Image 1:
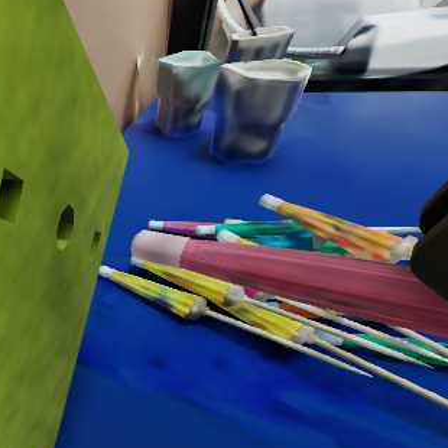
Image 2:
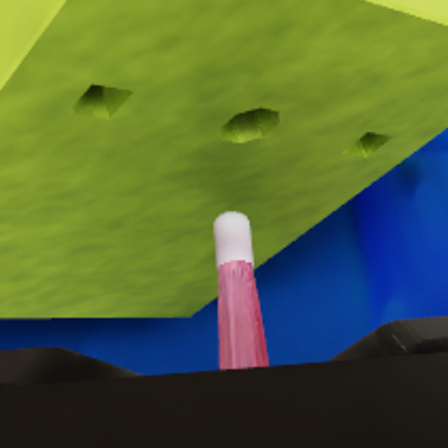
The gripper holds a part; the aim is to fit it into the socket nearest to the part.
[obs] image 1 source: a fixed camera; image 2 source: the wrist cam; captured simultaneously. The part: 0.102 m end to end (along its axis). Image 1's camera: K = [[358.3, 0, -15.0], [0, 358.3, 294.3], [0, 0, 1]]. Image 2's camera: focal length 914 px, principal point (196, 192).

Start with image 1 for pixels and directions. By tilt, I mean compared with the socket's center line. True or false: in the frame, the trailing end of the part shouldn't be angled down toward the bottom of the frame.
True
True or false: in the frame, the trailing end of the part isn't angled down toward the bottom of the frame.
False
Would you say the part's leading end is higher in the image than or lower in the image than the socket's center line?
lower
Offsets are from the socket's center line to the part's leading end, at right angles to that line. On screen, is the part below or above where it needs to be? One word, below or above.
below
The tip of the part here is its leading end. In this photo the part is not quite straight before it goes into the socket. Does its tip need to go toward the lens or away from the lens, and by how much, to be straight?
Toward the lens, 12°
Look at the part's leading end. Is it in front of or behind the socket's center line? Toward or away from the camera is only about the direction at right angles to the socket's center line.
in front
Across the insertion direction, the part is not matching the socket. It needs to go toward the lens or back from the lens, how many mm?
Back from the lens, 8.2 mm.
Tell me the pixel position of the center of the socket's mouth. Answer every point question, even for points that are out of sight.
(65, 227)
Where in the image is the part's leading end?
(134, 243)
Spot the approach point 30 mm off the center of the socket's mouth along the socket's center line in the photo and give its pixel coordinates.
(231, 254)
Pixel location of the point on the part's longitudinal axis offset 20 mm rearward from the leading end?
(278, 272)
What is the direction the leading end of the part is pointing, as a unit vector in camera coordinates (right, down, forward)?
[-0.71, -0.29, 0.65]
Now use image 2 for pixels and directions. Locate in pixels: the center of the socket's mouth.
(249, 125)
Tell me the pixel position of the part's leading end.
(230, 216)
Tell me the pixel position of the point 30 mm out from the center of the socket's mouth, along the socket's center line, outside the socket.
(310, 304)
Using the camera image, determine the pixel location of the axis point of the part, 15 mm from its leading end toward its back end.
(239, 313)
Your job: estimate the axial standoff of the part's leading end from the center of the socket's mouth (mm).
15.5
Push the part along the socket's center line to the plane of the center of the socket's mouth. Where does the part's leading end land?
(202, 125)
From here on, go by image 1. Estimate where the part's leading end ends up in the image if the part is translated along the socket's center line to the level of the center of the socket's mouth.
(50, 229)
